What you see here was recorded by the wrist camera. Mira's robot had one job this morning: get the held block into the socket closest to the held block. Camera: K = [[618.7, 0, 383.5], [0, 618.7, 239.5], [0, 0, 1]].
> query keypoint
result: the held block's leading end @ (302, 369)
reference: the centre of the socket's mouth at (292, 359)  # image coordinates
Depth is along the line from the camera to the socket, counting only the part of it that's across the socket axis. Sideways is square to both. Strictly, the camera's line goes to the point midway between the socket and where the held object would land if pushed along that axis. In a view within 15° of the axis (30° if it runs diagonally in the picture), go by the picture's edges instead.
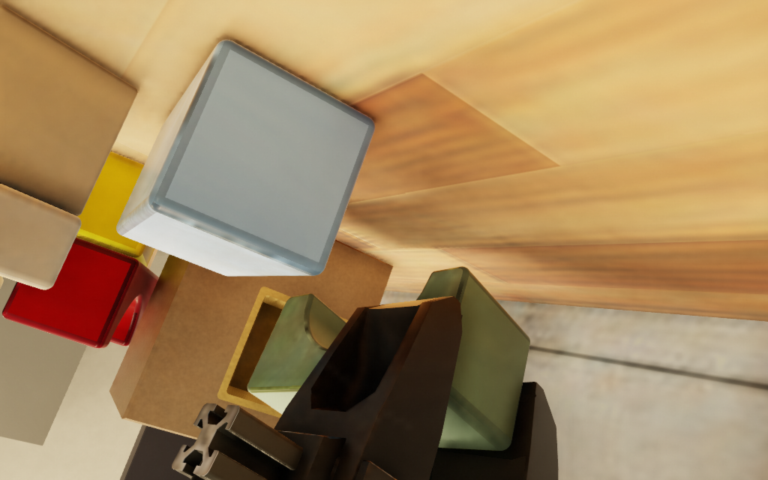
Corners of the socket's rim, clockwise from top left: (264, 293), (351, 328), (318, 422), (225, 393)
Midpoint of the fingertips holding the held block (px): (462, 353)
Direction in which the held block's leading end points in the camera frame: [-0.75, 0.18, 0.64]
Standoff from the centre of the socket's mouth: 29 mm
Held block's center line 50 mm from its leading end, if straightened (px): (388, 401)
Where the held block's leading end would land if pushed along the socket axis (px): (271, 357)

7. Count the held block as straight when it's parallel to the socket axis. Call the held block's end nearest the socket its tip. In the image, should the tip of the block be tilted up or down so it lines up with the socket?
up

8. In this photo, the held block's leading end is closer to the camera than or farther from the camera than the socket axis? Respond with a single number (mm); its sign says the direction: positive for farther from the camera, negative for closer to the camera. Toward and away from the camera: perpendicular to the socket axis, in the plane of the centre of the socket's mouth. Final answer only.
-7

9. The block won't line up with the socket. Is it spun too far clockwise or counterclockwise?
It's spun 12.4° too far clockwise.

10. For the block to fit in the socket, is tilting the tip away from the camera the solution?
Yes

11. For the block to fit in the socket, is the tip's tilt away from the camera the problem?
No

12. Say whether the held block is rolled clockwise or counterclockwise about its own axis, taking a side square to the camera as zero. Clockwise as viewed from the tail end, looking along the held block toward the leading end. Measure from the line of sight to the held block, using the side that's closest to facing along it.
Clockwise
